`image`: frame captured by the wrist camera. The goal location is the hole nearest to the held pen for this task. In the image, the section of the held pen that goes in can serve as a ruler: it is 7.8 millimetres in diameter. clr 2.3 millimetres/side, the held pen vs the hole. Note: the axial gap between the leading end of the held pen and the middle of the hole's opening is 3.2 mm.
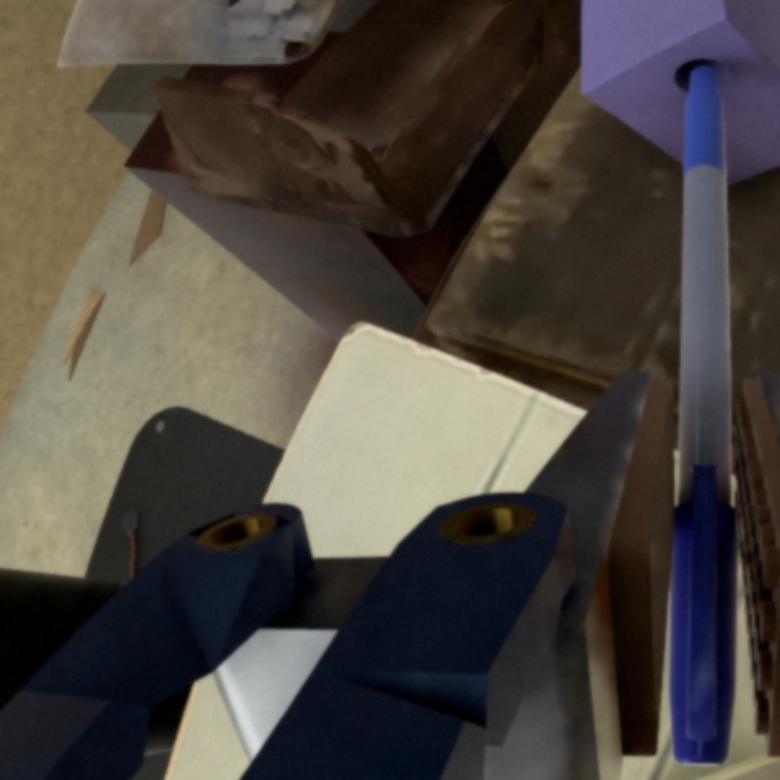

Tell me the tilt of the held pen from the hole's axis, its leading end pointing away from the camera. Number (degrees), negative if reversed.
12
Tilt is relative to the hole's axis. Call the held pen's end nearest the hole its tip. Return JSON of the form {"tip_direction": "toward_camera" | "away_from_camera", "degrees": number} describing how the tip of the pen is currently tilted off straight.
{"tip_direction": "away_from_camera", "degrees": 12}
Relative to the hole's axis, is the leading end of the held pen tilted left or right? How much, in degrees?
Right, 3°
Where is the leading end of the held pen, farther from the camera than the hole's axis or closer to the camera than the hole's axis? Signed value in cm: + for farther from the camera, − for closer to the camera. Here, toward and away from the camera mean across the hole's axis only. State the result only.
-0.43
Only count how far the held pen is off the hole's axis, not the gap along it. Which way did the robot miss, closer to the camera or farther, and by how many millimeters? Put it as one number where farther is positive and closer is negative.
-4.3 mm
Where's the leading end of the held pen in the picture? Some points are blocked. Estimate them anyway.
[703, 73]
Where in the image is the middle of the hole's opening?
[701, 76]
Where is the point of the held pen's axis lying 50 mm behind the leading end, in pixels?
[705, 226]
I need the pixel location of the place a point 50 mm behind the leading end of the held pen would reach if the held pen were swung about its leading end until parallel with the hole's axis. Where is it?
[722, 259]
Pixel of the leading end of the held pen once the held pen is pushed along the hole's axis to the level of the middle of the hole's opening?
[702, 64]
